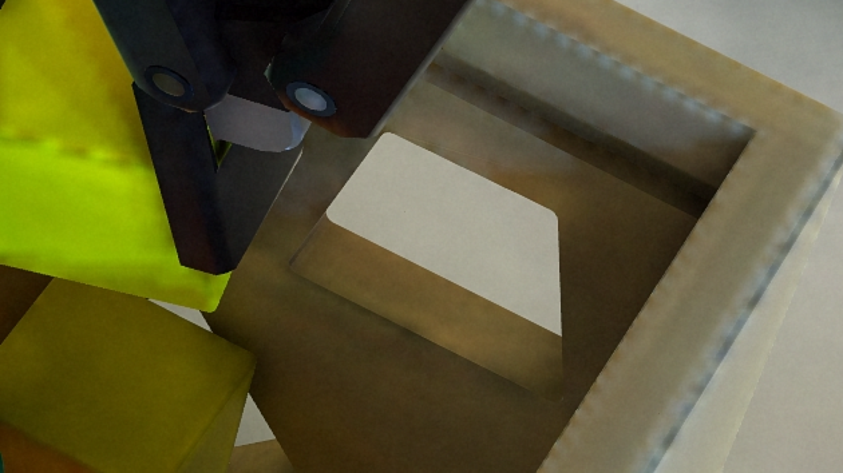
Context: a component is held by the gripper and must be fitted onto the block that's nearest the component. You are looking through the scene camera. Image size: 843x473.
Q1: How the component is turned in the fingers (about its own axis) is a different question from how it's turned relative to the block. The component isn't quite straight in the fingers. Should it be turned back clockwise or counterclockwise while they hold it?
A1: It should be turned back clockwise, 6 degrees.

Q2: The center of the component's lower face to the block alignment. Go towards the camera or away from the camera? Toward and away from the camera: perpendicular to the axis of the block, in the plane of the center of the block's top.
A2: Away

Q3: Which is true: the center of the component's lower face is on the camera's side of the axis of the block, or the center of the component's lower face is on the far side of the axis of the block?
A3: Camera's side

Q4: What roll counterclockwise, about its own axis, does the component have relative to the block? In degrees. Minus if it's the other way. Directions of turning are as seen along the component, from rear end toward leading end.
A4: +8

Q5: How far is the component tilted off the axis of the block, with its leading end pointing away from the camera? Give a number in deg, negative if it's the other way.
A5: +10

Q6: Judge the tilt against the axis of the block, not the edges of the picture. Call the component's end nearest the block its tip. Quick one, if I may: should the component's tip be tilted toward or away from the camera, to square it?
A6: Toward

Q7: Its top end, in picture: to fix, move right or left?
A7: right

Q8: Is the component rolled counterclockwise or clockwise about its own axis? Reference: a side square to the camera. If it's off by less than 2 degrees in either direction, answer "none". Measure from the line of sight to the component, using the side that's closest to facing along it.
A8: Clockwise

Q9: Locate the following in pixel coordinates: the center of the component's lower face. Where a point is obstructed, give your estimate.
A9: (142, 191)

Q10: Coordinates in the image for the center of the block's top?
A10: (111, 375)

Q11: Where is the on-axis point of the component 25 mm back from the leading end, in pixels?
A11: (112, 69)

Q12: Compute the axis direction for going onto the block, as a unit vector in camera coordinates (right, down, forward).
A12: [-0.24, 0.68, 0.69]

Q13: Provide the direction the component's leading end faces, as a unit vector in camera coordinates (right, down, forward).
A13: [0.04, 0.59, 0.81]

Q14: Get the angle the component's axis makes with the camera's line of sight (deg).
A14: 36 degrees

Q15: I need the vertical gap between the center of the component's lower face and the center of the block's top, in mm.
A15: 40.4 mm

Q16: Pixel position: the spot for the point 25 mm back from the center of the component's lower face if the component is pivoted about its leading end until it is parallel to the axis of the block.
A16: (175, 49)

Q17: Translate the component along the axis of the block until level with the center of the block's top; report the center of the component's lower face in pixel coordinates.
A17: (92, 401)

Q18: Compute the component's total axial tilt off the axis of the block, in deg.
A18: 18 degrees
